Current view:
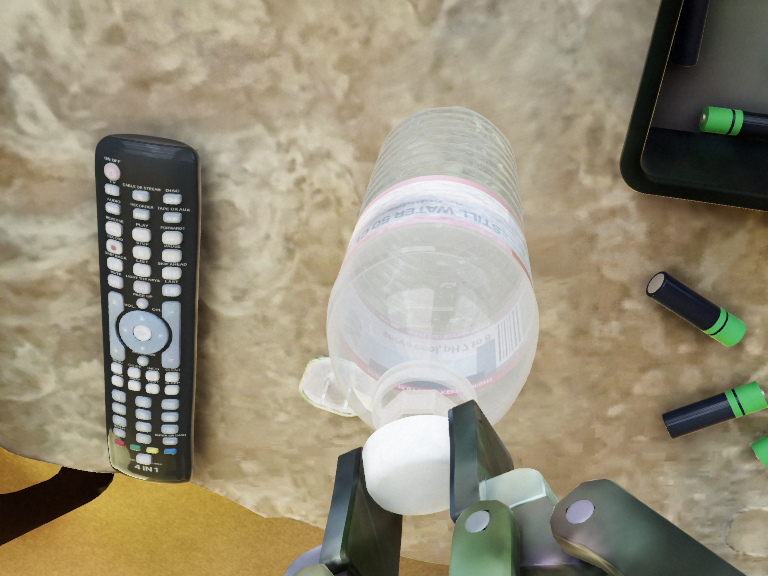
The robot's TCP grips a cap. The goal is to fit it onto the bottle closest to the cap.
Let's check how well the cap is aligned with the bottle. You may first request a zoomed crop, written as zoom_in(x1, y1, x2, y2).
zoom_in(340, 350, 510, 520)
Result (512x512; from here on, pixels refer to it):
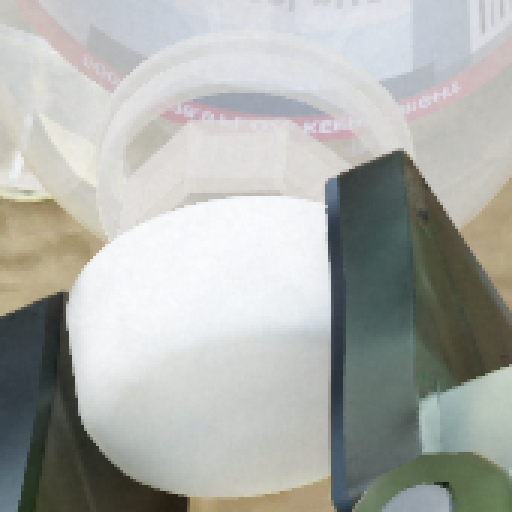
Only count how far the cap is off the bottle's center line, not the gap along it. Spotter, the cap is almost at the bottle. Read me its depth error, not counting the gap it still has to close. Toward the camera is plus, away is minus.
+2 mm
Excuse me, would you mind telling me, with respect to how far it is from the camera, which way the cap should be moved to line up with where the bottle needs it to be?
Farther from the camera
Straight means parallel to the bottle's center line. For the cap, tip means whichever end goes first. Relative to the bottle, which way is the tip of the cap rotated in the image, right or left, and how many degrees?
Left, 13 degrees
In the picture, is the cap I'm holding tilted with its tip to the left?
Yes
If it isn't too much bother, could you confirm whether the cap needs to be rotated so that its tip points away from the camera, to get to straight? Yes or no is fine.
Yes
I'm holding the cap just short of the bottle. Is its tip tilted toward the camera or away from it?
Toward the camera.
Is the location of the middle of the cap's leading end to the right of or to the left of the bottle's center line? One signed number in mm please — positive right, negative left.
-1
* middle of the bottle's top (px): (242, 274)
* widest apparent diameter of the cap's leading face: 335 px
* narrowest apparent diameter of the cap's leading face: 193 px
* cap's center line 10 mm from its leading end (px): (251, 405)
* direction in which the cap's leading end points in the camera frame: [-0.11, -0.68, 0.72]
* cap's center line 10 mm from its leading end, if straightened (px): (224, 385)
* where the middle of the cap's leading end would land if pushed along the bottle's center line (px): (237, 253)
